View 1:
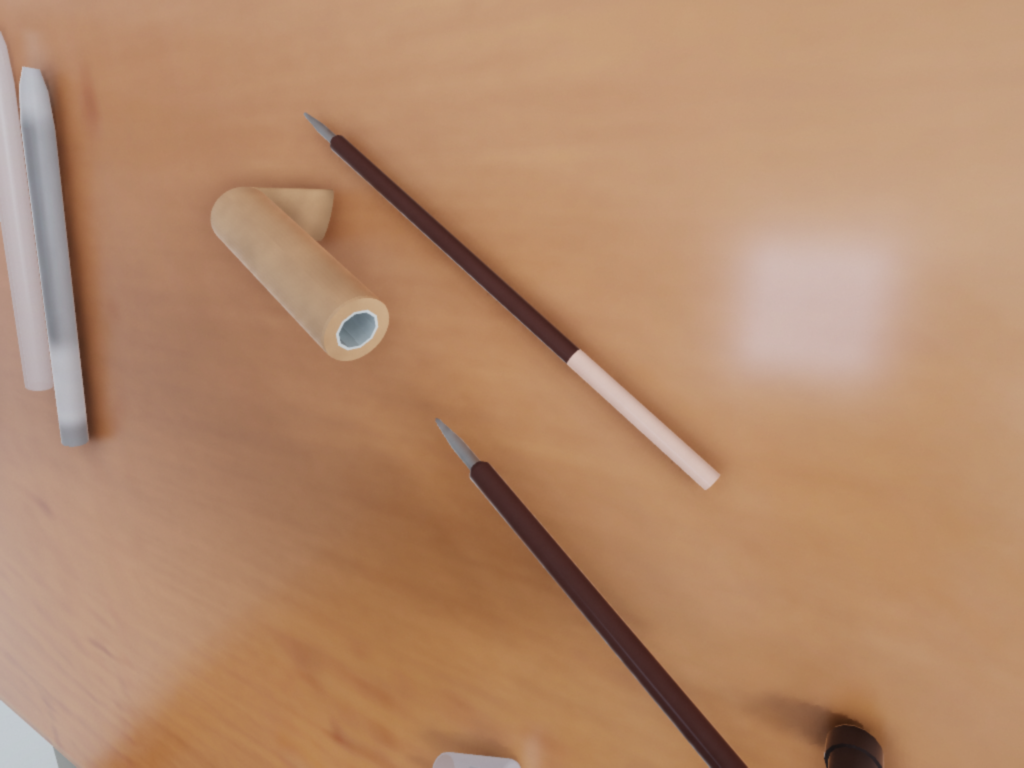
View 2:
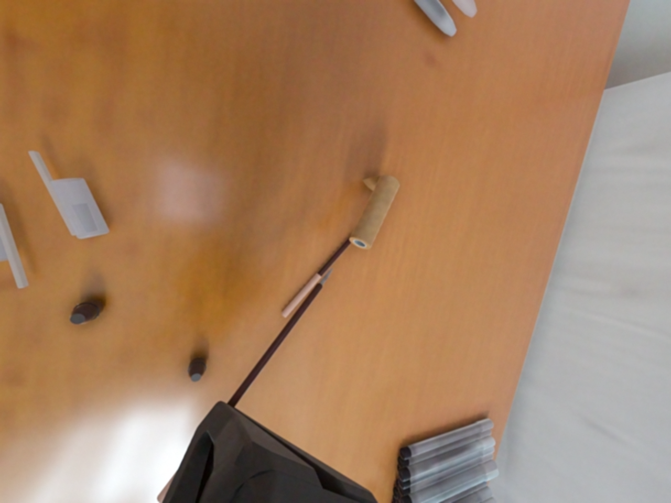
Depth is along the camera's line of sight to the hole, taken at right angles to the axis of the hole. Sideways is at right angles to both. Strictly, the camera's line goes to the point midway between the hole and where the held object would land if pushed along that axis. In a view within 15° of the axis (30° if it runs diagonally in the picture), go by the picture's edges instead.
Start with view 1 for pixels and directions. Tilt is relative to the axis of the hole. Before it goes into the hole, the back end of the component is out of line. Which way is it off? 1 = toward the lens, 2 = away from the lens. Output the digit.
2
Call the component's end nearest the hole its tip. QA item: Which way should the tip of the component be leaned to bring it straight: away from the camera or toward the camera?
The tip should be leaned 9° away from the camera.
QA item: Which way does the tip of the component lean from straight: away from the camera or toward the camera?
The tip leans 9° toward the camera.
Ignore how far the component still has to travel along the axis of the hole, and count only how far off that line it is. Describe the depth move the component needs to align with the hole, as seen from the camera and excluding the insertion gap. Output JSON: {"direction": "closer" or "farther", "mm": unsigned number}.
{"direction": "closer", "mm": 7.4}
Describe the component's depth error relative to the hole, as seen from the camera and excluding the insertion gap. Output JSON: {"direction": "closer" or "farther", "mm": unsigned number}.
{"direction": "farther", "mm": 7.4}
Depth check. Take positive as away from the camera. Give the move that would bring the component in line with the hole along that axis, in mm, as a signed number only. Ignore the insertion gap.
-7.4
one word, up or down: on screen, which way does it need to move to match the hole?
up
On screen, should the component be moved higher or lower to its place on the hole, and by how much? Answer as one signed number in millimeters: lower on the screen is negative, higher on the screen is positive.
+1.2 mm
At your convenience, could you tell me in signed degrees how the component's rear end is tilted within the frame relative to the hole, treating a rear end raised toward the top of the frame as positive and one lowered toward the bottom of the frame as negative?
-4°
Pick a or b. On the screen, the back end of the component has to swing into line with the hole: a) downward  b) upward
b
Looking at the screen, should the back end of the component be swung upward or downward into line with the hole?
upward
